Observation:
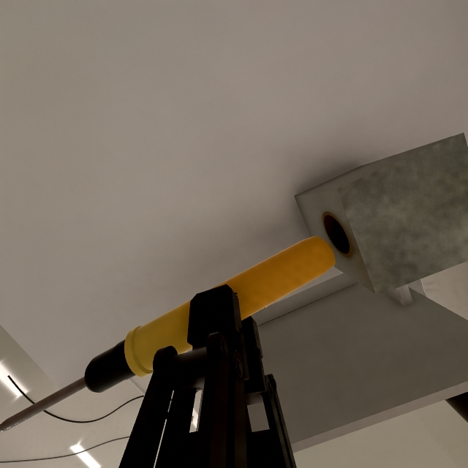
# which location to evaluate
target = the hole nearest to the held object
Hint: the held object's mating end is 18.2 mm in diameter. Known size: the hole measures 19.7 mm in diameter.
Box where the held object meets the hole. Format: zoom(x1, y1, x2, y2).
zoom(190, 140, 390, 340)
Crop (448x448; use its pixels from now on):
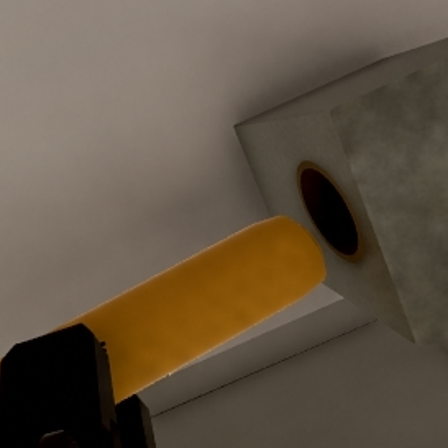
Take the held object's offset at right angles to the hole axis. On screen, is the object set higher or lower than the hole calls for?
lower
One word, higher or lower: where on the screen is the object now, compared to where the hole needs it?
lower
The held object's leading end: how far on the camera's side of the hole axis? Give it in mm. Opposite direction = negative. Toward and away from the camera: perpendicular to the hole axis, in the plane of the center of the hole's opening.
-2
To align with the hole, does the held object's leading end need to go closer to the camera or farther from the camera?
closer
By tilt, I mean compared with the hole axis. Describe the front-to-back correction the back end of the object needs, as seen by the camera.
Leaning away from the camera
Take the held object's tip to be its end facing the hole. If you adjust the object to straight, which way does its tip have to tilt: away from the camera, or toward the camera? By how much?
Toward the camera, 7 degrees
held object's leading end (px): [306, 243]
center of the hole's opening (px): [326, 211]
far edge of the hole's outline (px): [312, 218]
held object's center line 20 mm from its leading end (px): [224, 288]
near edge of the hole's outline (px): [345, 202]
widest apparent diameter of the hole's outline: 98 px
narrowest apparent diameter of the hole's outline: 36 px
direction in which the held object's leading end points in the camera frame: [0.88, -0.47, 0.04]
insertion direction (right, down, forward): [0.91, -0.40, -0.09]
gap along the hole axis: 6 mm
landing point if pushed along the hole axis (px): [333, 232]
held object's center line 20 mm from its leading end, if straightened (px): [218, 280]
